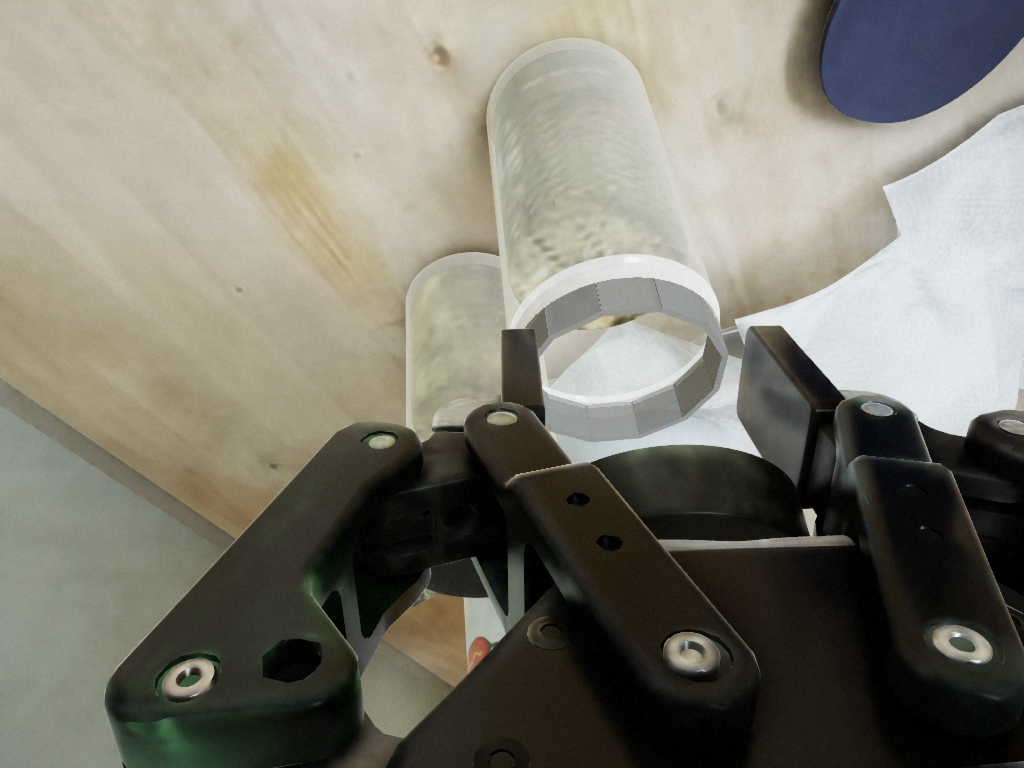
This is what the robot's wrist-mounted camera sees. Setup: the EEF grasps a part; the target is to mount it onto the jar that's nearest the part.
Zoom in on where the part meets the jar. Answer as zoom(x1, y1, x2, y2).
zoom(400, 100, 930, 630)
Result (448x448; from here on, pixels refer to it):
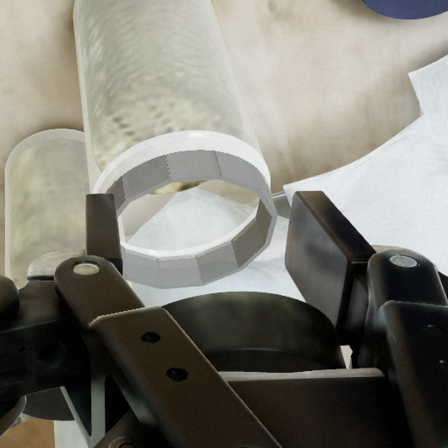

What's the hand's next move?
Swing the part's rear end 4° right, pivoting on its leading end. Shift the part 0.2 cm towards the camera. Then slide it straight on.
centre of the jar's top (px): (188, 238)
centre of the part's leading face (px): (219, 356)
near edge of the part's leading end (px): (205, 293)
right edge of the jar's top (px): (276, 217)
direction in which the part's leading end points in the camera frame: [-0.03, -0.77, 0.64]
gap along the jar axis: 3.3 cm
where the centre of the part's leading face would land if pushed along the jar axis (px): (192, 241)
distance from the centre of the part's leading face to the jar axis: 0.2 cm
